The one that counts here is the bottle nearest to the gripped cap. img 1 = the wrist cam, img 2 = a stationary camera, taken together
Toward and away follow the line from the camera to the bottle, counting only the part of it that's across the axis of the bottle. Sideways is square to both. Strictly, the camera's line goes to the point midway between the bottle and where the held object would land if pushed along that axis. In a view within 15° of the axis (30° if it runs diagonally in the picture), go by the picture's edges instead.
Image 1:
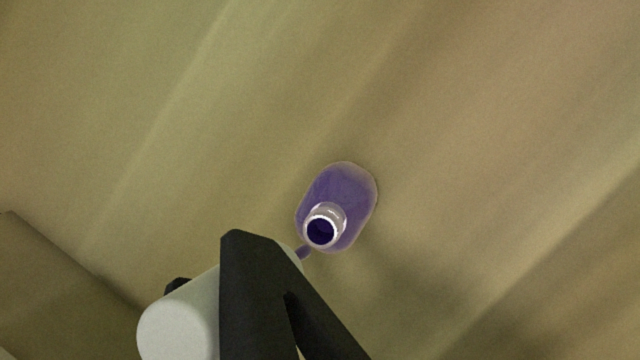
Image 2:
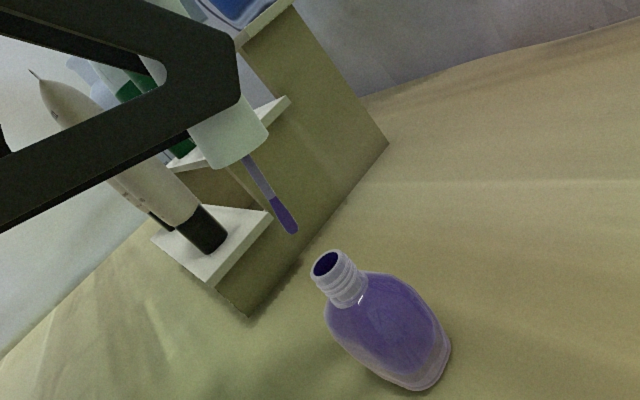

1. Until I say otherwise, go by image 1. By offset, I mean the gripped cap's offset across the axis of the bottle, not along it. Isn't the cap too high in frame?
No

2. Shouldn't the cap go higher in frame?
Yes

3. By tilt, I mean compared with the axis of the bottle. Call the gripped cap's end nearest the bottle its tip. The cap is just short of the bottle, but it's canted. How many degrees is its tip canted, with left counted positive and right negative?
-5°

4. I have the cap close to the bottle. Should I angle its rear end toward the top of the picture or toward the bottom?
Bottom

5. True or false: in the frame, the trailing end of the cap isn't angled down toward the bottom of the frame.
True

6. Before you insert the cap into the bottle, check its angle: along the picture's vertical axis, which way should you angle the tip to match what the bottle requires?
Up

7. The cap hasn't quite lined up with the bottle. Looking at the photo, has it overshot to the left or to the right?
It has overshot to the left.

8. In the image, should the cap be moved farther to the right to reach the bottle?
Yes

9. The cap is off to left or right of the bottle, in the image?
Left
